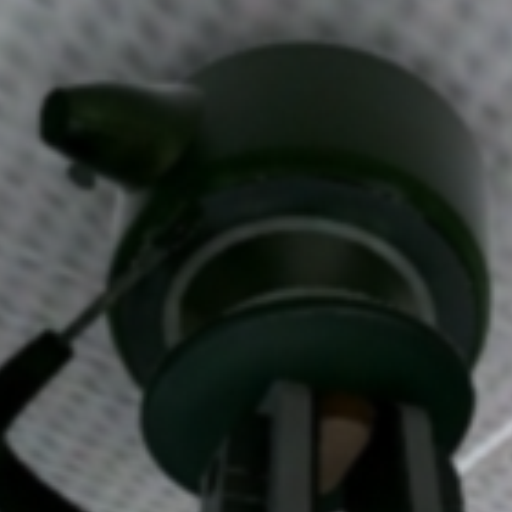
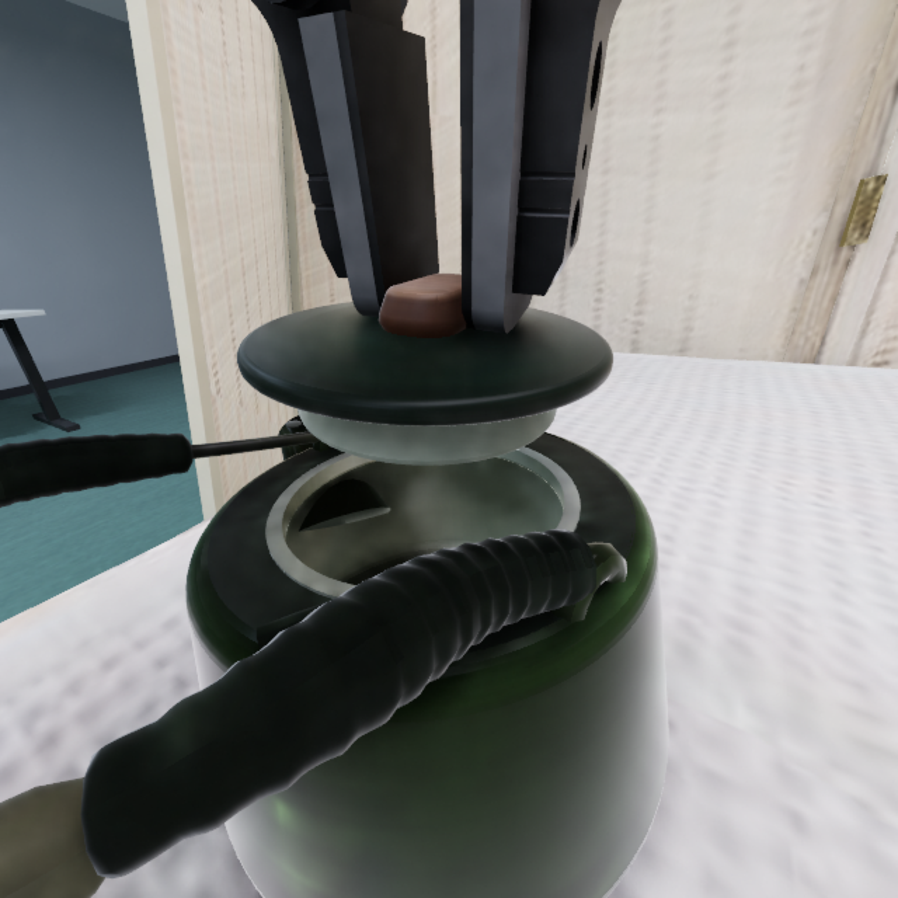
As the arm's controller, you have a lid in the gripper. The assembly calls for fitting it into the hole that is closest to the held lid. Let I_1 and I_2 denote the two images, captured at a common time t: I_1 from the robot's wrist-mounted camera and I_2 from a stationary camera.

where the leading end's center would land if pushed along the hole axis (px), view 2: (436, 480)
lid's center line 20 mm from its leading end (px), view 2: (428, 290)
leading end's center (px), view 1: (307, 373)
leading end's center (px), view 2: (429, 401)
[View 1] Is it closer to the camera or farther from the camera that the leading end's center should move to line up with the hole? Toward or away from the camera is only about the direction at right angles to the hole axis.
farther
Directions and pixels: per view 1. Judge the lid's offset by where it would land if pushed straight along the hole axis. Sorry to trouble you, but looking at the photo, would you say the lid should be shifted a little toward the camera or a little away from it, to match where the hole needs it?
away
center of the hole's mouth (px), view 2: (424, 490)
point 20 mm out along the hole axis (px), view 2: (414, 393)
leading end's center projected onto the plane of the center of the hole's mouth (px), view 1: (309, 320)
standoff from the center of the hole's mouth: 0.0170 m
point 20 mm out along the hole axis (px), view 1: (296, 399)
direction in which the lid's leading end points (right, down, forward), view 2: [-0.02, 0.86, 0.51]
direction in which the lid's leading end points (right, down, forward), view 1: [-0.10, -0.64, 0.76]
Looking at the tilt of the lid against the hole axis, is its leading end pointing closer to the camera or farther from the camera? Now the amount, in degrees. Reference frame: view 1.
closer, 6 degrees
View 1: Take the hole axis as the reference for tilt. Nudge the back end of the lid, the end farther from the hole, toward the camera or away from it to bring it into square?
Toward the camera
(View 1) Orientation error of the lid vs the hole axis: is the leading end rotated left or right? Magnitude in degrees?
left, 5 degrees
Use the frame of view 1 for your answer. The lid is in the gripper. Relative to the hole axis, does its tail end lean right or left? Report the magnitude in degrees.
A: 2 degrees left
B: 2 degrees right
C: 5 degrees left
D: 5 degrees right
D
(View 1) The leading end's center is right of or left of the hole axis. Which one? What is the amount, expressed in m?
right, 0.0020 m
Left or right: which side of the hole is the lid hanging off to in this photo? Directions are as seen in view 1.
right
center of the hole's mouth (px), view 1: (300, 335)
